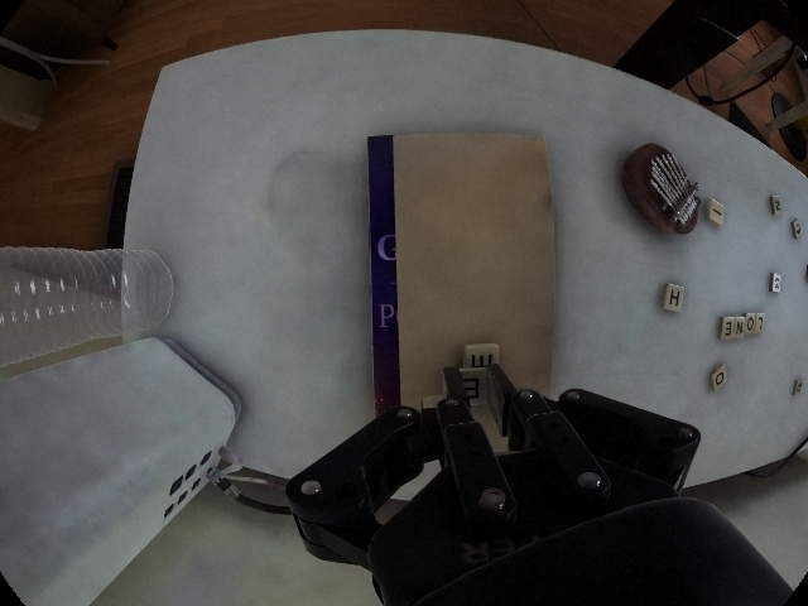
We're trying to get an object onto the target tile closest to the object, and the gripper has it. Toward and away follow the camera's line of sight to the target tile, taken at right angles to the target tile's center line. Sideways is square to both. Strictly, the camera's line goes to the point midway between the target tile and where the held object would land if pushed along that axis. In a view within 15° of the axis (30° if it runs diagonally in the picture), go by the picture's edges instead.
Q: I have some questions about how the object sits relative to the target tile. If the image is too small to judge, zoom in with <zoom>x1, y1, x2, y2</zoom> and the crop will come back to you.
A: <zoom>390, 300, 520, 430</zoom>
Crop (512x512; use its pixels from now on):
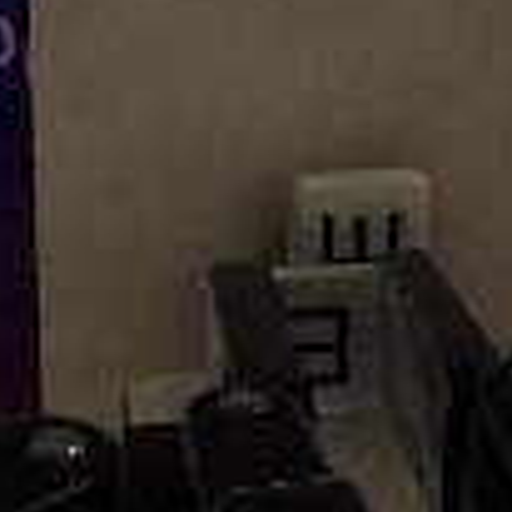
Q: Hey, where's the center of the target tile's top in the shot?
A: (359, 243)
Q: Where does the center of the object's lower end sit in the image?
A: (312, 333)
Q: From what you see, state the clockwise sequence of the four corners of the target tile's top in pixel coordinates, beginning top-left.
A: (291, 178), (429, 173), (425, 306), (290, 312)
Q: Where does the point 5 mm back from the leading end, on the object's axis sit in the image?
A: (319, 346)
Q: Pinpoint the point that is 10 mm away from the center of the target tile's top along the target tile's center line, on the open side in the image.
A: (371, 263)
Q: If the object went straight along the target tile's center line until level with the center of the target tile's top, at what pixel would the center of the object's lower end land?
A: (304, 311)
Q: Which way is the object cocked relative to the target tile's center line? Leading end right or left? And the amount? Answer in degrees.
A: Hard to tell from this view: somewhere between 23° left and 6° right. A closer look or another angle would help.
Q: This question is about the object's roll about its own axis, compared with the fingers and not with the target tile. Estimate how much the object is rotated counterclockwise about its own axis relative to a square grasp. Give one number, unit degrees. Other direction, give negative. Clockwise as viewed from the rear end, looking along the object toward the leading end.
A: -2
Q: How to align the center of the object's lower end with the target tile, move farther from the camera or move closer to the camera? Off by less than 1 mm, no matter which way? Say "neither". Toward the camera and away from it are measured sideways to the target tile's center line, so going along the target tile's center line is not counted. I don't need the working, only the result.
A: Closer
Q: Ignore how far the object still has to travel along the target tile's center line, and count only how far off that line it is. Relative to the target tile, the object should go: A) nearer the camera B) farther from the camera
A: A
